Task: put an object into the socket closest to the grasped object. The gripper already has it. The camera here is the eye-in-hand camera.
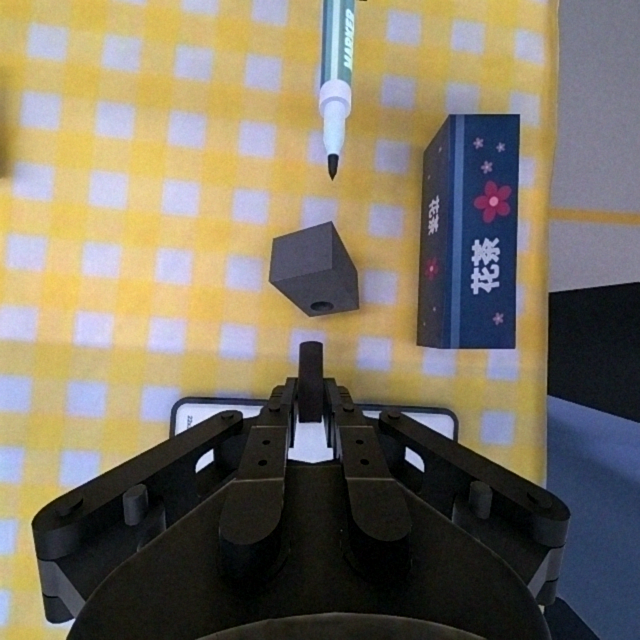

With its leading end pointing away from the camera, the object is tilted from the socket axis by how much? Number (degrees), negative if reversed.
5
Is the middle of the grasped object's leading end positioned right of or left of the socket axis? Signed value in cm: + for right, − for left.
-0.69
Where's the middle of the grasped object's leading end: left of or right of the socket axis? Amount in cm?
0.69 cm left
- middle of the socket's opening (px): [322, 306]
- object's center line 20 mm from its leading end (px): [310, 375]
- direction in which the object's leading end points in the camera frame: [-0.01, -0.89, 0.46]
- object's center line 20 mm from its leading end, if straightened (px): [310, 375]
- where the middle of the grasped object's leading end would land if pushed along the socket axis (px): [312, 305]
